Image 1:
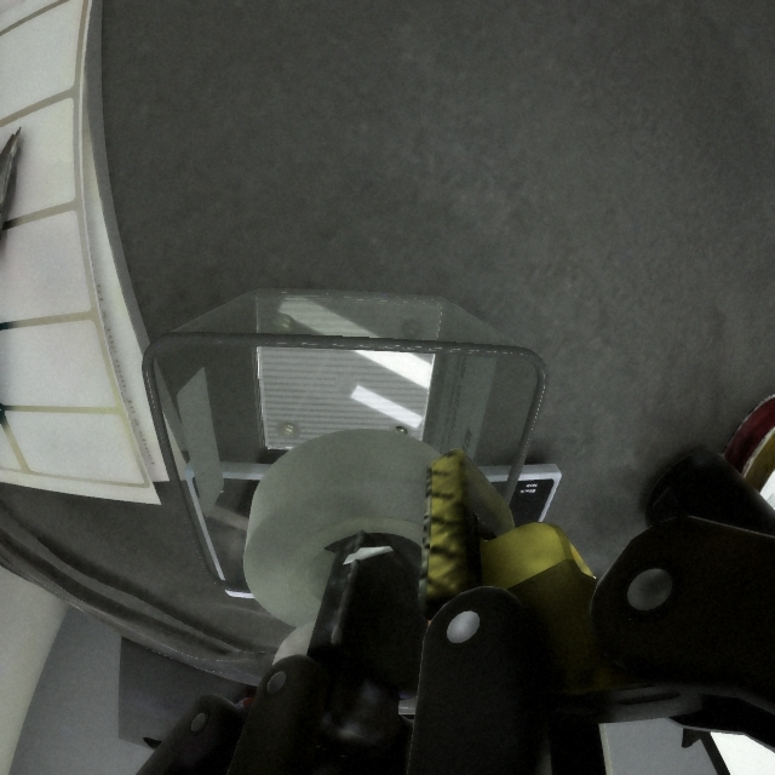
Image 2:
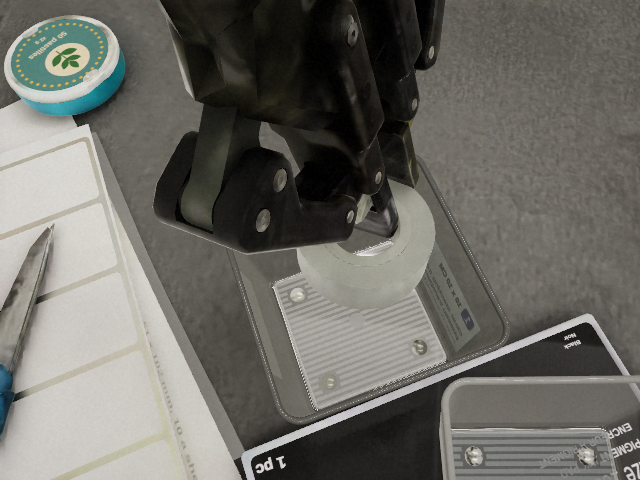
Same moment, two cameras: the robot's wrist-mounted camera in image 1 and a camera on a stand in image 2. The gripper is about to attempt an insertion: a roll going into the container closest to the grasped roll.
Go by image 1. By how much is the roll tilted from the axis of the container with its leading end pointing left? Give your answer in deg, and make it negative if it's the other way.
5

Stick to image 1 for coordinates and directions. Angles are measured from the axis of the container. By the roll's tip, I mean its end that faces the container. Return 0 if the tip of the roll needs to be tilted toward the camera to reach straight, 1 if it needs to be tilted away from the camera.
0

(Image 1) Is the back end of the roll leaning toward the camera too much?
Yes

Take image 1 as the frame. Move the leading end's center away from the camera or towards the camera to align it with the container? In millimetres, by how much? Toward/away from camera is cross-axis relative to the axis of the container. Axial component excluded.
Away, 5 mm

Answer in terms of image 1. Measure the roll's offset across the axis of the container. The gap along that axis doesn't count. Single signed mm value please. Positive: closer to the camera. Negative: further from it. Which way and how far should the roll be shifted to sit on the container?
-5

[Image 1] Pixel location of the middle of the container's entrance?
(341, 508)

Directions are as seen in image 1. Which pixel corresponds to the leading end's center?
(358, 519)

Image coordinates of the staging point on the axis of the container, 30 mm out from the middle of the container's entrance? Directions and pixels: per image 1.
(340, 600)

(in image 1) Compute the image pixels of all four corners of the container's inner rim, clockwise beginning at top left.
(142, 344), (549, 361), (468, 592), (212, 587)

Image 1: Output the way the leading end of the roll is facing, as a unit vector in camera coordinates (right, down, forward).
[-0.17, -0.40, 0.90]

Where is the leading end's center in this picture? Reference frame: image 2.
(362, 249)

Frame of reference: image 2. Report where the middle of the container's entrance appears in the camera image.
(357, 273)

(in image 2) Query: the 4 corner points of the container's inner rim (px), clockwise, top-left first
(220, 217), (414, 150), (513, 337), (286, 424)

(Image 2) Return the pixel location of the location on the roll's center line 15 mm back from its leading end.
(364, 230)

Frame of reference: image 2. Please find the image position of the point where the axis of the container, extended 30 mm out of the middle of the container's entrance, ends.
(357, 244)

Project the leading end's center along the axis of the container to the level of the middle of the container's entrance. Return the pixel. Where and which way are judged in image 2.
(361, 258)

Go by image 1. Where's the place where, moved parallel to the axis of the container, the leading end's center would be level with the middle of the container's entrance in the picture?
(357, 494)

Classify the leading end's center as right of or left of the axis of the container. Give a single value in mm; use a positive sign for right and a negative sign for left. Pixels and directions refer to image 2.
2

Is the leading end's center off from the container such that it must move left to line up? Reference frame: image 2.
Yes
